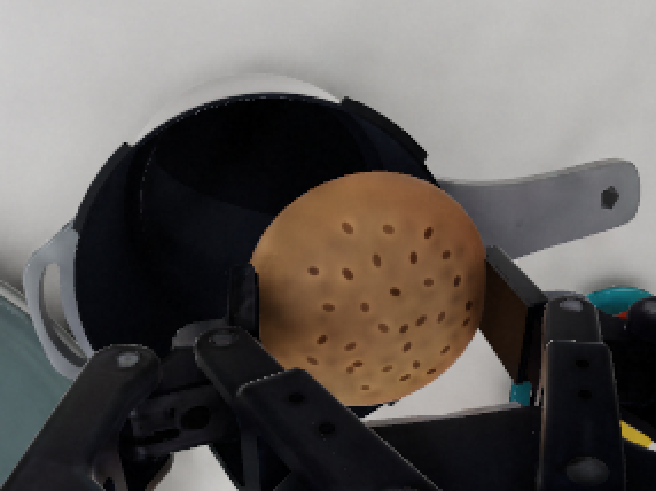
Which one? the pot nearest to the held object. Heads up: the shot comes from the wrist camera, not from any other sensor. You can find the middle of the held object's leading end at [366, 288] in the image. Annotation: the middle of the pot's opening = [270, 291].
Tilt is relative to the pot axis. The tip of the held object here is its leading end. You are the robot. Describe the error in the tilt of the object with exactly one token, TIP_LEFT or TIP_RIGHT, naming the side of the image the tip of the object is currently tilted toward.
TIP_RIGHT

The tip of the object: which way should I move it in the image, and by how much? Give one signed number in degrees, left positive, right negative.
4°

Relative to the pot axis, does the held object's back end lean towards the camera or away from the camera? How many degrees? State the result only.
1 degree away

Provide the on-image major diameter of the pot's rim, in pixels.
376

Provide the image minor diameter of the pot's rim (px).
339

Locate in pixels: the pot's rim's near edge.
[204, 109]

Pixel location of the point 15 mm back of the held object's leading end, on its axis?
[375, 316]

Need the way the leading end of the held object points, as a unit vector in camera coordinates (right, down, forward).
[0.02, -0.30, 0.95]

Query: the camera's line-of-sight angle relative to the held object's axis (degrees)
29

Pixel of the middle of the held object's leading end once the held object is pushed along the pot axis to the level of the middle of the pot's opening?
[359, 274]

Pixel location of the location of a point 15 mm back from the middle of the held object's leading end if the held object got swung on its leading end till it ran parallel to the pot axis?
[379, 313]

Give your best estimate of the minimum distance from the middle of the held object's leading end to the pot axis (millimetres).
26.2
